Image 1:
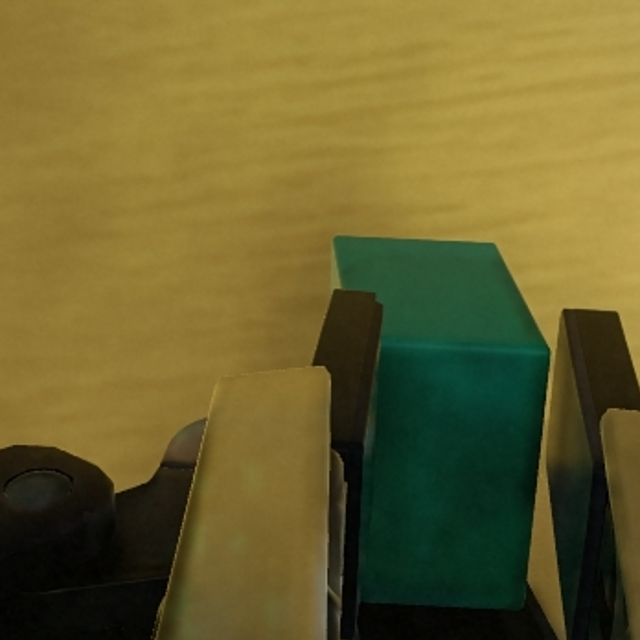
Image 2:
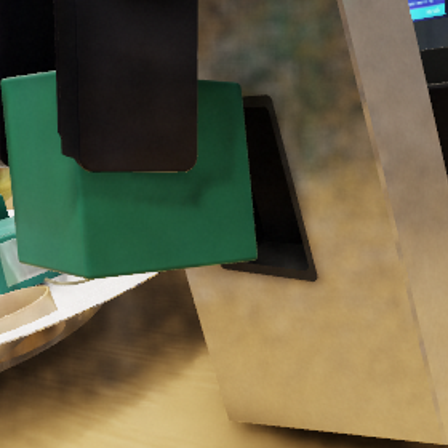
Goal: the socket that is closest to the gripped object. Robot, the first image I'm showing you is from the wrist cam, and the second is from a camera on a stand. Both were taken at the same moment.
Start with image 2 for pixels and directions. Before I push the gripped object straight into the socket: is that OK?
No. Swing the gripped object's rear end 14 degrees toward the bottom of the picture, pivoting on its leading end. Move the gripped object 5 mm toward the bottom of the picture and 3 mm away from the viewer. Then push it straight in.
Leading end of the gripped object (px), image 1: [415, 530]
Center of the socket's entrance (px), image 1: [434, 588]
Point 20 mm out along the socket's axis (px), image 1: [430, 445]
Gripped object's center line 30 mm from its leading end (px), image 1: [422, 320]
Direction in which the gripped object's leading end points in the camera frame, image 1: [-0.03, 0.93, 0.36]
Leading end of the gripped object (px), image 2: [210, 170]
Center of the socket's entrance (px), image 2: [243, 188]
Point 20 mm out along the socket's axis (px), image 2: [171, 214]
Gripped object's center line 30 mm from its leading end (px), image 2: [67, 167]
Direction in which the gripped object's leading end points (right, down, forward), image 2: [0.74, -0.08, 0.67]
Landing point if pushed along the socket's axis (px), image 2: [247, 158]
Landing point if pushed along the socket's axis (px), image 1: [417, 608]

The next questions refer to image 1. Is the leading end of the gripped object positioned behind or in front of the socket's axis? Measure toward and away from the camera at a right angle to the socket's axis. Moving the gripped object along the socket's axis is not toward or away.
In front

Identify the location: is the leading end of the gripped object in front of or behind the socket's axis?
In front

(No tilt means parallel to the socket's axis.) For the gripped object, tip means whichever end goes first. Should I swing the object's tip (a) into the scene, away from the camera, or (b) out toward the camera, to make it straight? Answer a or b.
b

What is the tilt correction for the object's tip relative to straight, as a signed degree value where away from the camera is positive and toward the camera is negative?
-14°
